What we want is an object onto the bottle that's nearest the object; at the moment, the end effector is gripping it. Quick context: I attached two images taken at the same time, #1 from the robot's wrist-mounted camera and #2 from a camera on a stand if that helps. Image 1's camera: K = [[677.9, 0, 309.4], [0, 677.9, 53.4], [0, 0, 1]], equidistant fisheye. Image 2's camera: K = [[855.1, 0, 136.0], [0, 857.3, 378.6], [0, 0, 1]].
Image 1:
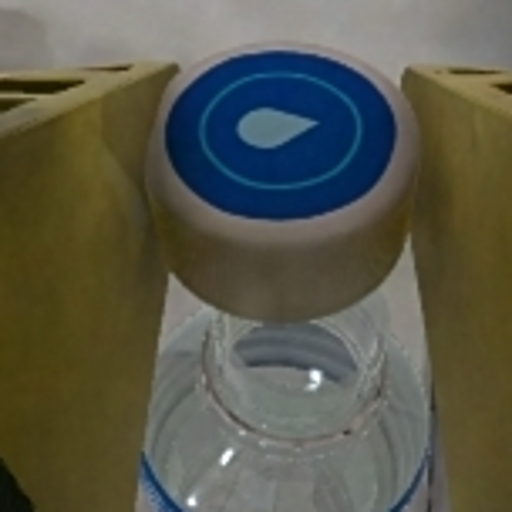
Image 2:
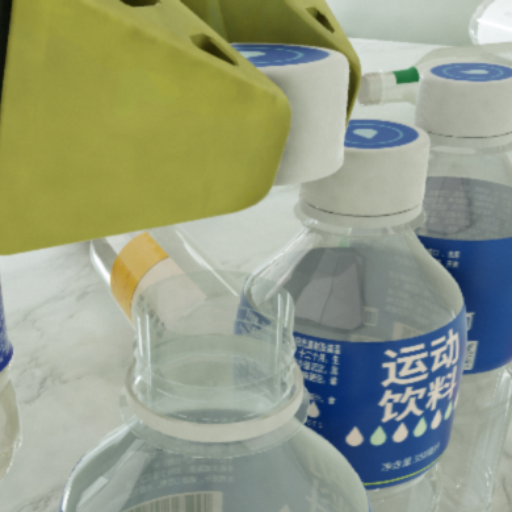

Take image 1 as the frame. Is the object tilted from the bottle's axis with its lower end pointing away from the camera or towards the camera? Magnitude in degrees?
Away, 1 degree
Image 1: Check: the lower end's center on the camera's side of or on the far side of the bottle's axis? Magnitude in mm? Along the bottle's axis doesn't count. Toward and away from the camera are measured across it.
Far side, 1.6 mm
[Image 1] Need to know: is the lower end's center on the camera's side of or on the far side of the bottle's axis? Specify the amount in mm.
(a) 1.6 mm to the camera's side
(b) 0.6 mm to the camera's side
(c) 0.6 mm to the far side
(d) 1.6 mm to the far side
d
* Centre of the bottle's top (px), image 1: (303,316)
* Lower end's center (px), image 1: (281,211)
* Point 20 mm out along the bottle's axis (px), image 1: (317,240)
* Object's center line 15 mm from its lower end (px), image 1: (280,127)
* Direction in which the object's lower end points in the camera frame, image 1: [-0.02, 0.76, 0.65]
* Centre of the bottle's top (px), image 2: (213,303)
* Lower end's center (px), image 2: (239,160)
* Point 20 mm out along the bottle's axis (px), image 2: (213,185)
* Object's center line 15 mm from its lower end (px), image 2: (243,56)
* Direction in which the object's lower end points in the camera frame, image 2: [0.02, 0.88, 0.47]
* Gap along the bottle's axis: 22.7 mm
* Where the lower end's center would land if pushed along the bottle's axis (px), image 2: (237,294)
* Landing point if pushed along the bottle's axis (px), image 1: (271,302)
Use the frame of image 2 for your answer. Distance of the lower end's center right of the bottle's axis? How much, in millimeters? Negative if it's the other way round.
3.9
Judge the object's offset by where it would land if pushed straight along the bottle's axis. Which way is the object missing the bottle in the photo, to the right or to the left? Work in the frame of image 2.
It's missing it to the right.
